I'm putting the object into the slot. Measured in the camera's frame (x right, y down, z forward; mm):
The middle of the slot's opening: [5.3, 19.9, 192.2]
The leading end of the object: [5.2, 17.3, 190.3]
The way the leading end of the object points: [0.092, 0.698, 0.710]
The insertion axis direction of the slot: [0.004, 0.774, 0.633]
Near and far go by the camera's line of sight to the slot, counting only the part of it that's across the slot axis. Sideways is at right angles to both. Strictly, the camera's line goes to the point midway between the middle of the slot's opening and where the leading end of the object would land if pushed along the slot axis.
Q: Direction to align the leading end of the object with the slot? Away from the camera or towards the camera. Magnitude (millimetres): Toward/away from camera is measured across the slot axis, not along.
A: 0 mm
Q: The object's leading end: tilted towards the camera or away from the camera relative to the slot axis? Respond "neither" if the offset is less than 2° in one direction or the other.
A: away
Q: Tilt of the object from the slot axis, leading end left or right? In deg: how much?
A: 5° right
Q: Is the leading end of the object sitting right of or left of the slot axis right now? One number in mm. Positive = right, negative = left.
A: 0
